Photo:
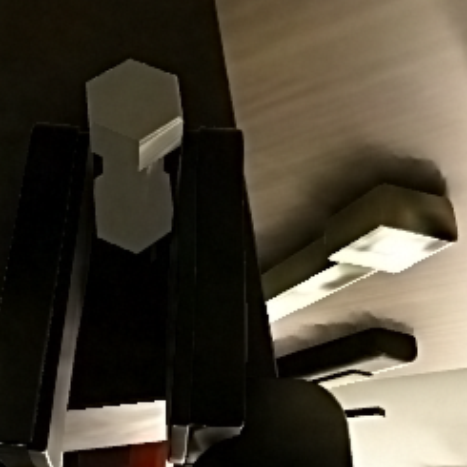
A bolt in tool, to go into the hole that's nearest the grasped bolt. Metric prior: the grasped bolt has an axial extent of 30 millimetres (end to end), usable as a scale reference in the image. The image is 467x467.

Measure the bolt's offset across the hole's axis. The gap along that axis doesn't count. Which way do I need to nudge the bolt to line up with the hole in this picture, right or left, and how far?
Left, 3 mm
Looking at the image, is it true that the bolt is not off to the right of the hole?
No
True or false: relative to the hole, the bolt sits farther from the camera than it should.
True
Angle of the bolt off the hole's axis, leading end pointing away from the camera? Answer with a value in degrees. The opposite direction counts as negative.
-2
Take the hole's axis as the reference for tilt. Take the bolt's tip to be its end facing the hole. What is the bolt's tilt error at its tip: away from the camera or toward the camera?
The tip is off by 2° toward the camera.
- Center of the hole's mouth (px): (114, 240)
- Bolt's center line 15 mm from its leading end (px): (133, 163)
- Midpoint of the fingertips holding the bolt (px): (135, 155)
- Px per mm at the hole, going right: 7.3
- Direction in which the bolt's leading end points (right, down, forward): [-0.04, 0.54, 0.84]
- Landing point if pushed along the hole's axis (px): (132, 218)
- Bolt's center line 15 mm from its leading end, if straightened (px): (132, 168)
